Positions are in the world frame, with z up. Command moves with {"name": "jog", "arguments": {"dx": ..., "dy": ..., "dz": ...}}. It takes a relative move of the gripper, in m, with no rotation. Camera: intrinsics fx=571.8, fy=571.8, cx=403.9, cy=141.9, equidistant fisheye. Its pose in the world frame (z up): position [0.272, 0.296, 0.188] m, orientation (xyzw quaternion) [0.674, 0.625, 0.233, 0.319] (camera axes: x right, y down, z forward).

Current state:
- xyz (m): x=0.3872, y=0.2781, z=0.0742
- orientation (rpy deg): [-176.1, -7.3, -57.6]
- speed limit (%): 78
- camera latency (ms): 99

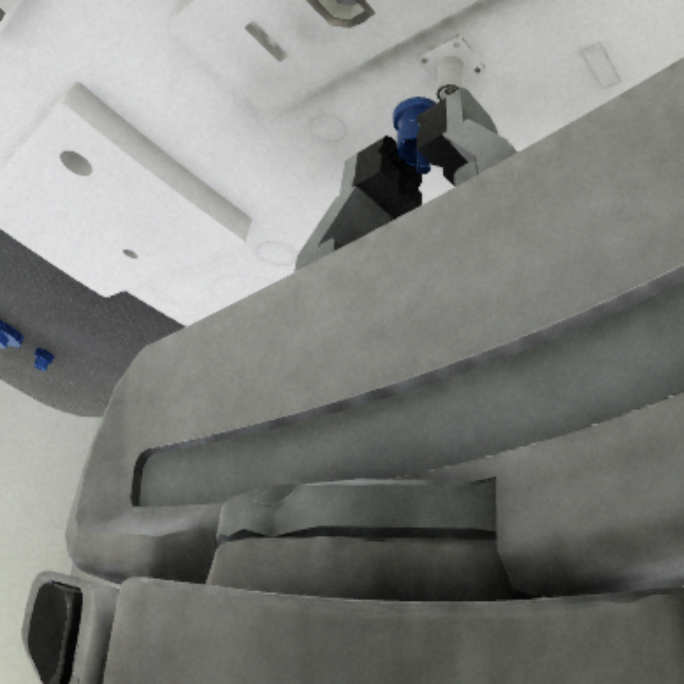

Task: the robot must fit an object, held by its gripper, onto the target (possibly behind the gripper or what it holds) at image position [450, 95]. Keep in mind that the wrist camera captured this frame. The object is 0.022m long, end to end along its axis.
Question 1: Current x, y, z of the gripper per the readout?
x=0.3872, y=0.2781, z=0.0742

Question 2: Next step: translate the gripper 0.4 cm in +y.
{"name": "jog", "arguments": {"dx": 0.0000, "dy": 0.0040, "dz": 0.0000}}
